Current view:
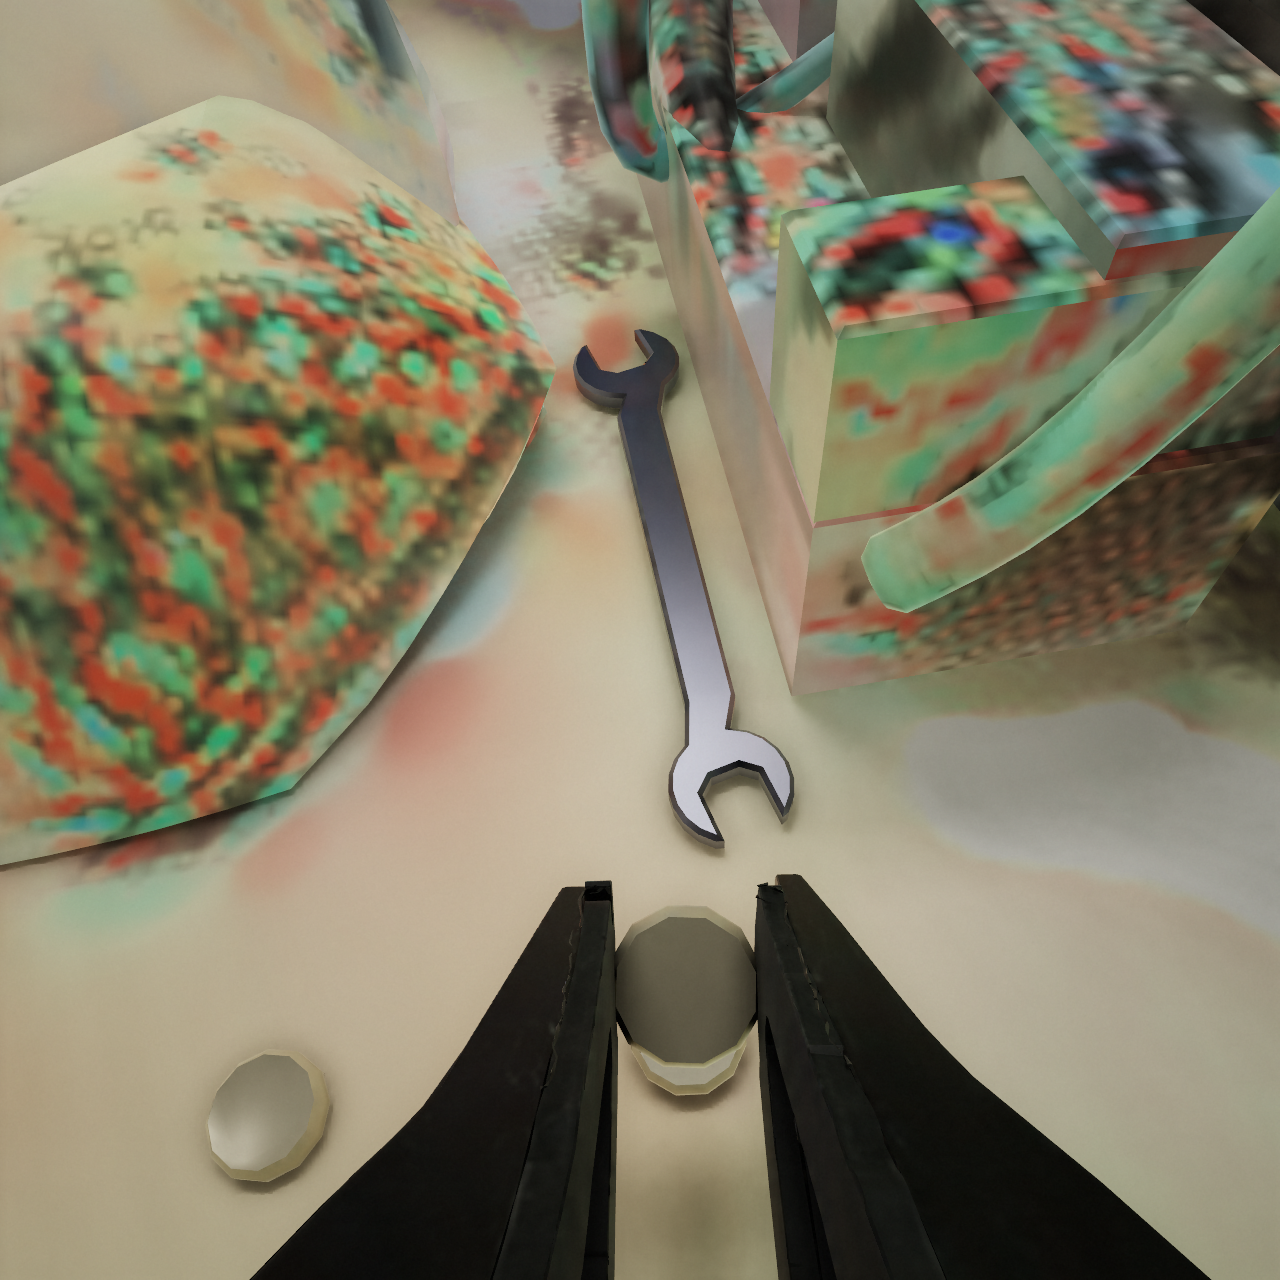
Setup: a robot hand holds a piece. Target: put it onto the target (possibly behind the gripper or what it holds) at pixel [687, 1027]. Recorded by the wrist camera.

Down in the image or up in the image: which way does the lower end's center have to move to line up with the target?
Up
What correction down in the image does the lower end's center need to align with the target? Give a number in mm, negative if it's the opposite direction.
-2
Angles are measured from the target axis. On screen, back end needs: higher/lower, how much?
Higher, 27°
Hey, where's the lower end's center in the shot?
(684, 979)
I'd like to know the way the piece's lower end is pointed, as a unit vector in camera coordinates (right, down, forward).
[0.02, 0.13, 0.99]
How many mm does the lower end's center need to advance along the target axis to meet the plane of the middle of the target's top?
Unclear when looking along the axis: about 24 to 39 mm. A look from the side would settle it.
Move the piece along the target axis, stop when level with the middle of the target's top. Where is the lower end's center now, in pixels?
(691, 1042)
